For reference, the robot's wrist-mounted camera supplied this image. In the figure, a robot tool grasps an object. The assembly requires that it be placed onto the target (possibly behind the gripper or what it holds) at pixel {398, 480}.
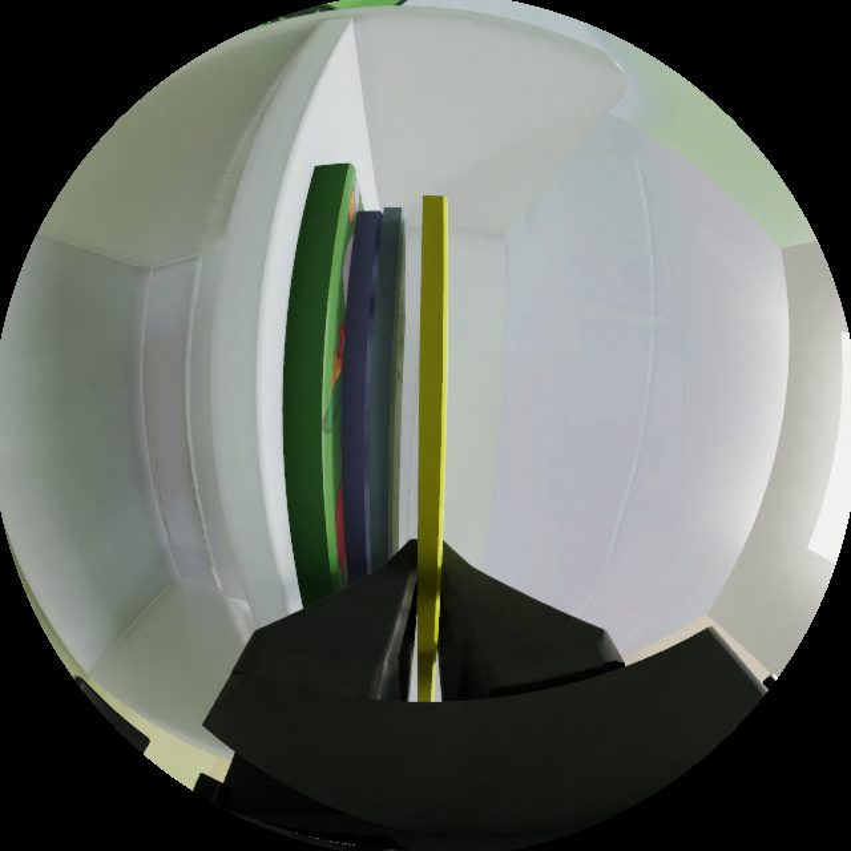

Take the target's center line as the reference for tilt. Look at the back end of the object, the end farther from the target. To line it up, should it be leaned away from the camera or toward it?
Away
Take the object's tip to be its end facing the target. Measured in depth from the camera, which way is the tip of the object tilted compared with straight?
Away from the camera
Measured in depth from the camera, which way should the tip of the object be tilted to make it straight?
Toward the camera
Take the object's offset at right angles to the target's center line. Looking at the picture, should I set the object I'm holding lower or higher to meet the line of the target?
higher
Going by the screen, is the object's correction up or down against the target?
The correction is up on the screen.
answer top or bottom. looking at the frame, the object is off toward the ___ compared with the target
bottom
